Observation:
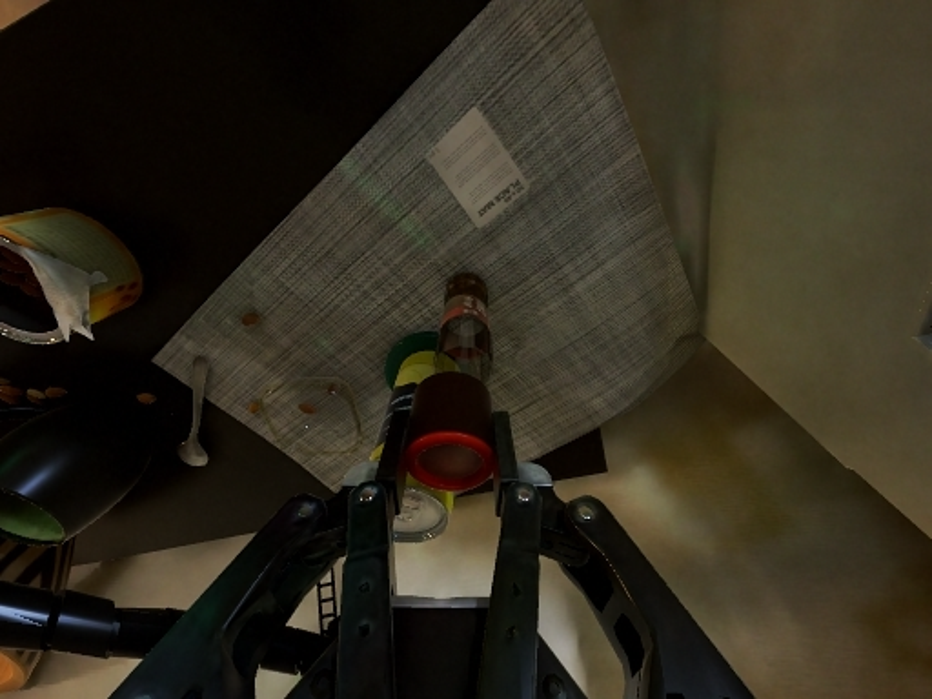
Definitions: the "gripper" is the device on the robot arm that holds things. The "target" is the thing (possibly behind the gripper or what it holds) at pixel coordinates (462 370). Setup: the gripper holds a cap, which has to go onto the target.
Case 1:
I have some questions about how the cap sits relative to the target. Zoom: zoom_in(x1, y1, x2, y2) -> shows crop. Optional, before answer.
zoom_in(330, 310, 540, 520)
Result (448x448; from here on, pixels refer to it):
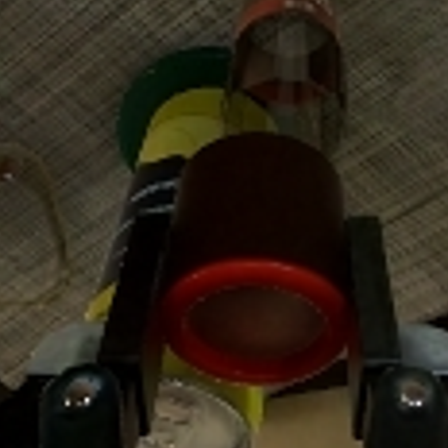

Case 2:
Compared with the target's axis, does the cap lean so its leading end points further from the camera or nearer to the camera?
nearer

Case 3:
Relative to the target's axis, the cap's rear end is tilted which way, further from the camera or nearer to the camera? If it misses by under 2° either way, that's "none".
further

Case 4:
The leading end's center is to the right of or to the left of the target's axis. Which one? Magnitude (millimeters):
left, 4 mm

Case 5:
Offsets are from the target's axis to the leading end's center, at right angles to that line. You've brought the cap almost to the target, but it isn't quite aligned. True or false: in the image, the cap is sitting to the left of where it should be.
True
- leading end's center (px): [260, 195]
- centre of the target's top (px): [282, 129]
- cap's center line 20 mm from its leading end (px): [256, 263]
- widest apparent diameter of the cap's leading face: 166 px
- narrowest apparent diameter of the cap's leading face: 121 px
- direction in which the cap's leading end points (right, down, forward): [0.01, -0.59, 0.81]
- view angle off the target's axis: 35°
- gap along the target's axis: 22 mm
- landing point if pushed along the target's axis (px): [266, 139]
